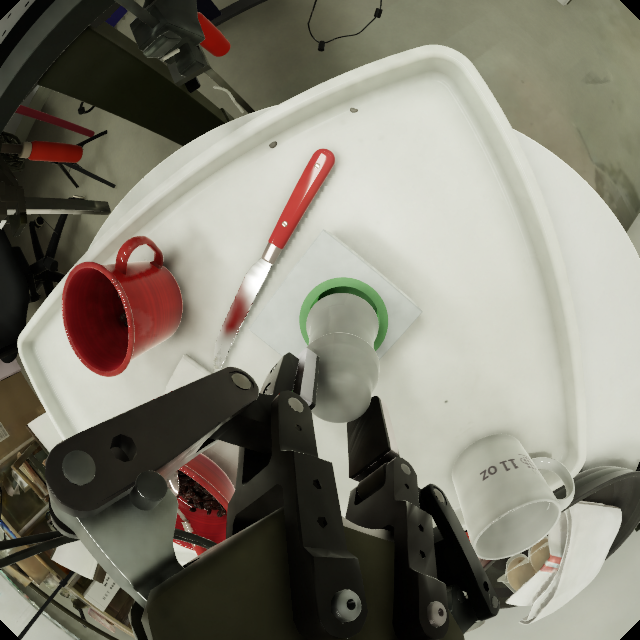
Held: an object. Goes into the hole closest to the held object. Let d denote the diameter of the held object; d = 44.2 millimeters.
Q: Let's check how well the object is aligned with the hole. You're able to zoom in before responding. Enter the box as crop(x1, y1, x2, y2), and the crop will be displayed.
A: crop(210, 240, 430, 460)
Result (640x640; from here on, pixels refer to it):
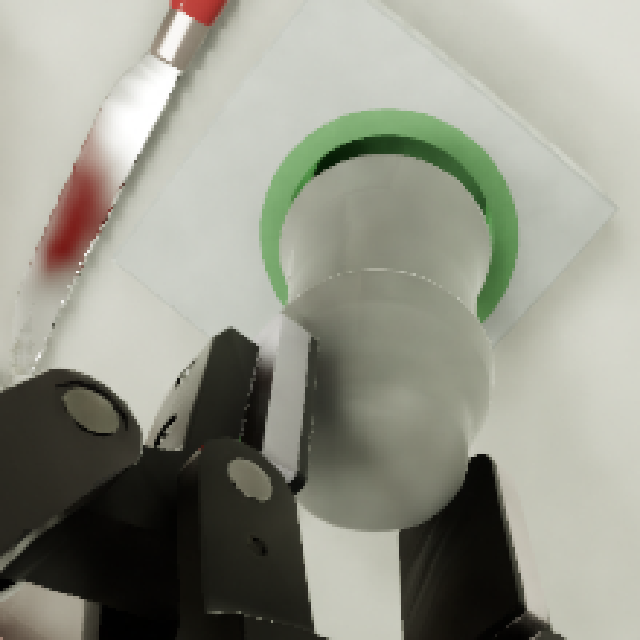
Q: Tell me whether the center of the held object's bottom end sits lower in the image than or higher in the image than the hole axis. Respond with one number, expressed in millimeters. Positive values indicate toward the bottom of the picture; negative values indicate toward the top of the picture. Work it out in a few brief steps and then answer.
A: Leading end at (385,249), hole at (387,239)
Gap along the axis ≈ 12.2 mm
Pushed straight in, it lands at (388,235)
Its miss has a component of 3.1 px toward the top of the picture
Scale that way ≈ 4.31 px/mm
Offset = 3.1 / 4.31 = 0.7 mm
Final answer: -0.7
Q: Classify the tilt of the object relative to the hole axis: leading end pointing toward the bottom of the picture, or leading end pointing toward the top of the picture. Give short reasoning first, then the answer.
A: Leading end at (385,249)
50 mm back along its center line: (376,390)
If it were straight, that would be at (363,331)
The difference has a component of 60.9 px toward the bottom of the picture
At about 5.77 px/mm, that's 60.9 / 5.77 = 10.6 mm
Its tail end leans asin(10.6 / 50) = 12° that way, so its leading end points toward the top of the picture
Final answer: Up
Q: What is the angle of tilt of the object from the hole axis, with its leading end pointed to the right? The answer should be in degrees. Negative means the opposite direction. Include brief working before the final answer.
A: Leading end at (385,249)
50 mm back along its center line: (376,390)
If it were straight, that would be at (363,331)
The difference has a component of 13.3 px to the right
At about 6.24 px/mm, that's 13.3 / 6.24 = 2.1 mm
Its tail end leans asin(2.1 / 50) = 2° that way, so its leading end points to the left
Final answer: -2
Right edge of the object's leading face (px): (489,251)
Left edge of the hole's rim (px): (284,235)
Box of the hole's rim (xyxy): [284, 134, 492, 337]
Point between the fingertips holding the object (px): (363,426)
